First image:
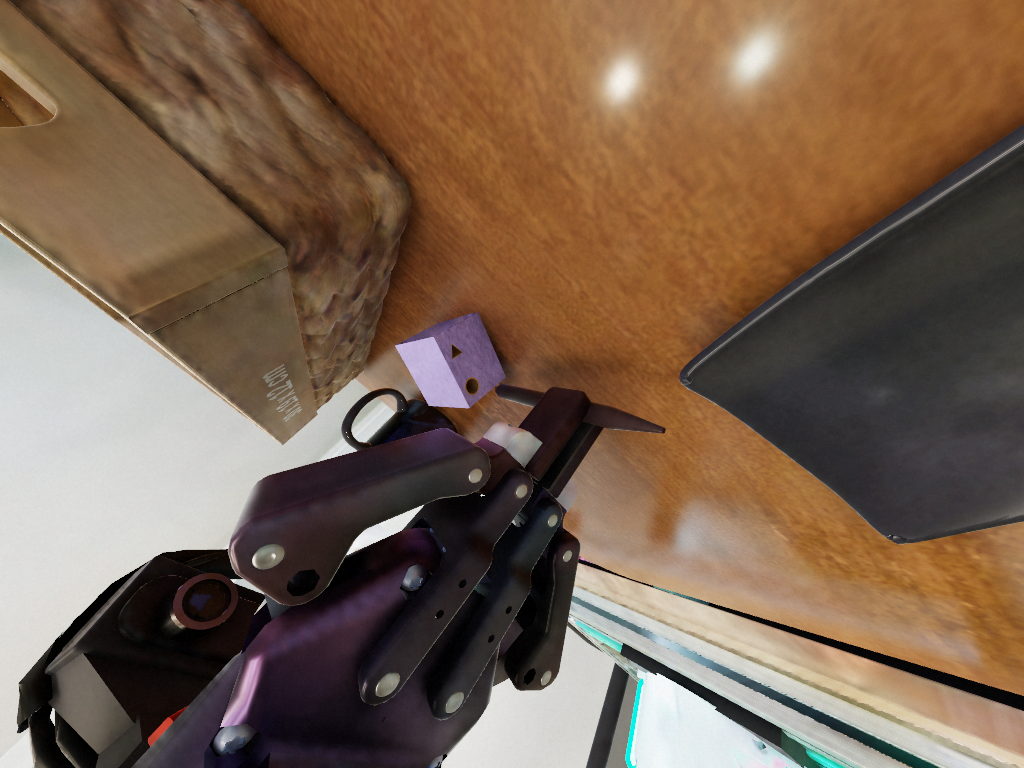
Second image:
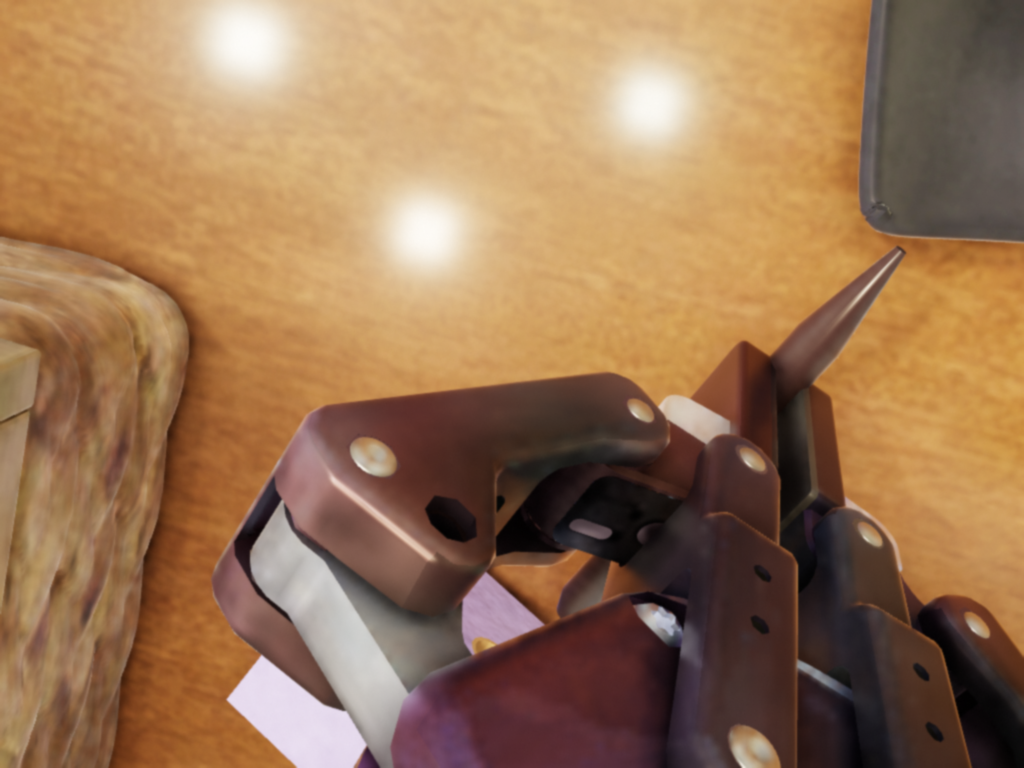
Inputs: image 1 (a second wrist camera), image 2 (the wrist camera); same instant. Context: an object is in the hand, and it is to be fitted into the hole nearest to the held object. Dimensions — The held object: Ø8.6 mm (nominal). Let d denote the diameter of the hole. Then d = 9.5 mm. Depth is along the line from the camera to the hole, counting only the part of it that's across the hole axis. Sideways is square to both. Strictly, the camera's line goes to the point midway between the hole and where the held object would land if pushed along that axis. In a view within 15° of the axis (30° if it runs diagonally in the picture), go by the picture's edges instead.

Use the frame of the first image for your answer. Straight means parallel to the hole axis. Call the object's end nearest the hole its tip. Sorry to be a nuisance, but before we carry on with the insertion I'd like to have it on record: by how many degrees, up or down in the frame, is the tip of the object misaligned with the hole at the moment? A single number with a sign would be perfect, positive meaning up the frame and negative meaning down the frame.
+7°

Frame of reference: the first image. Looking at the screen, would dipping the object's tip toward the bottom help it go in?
Yes

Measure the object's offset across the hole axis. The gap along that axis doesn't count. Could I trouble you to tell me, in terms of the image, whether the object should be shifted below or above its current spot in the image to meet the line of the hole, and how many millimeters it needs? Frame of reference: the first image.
Above, 2.5 mm

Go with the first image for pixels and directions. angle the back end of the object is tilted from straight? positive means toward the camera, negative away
+13°

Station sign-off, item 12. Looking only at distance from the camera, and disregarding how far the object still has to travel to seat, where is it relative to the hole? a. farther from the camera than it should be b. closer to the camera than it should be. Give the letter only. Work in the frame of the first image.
a

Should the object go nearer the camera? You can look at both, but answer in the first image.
Yes
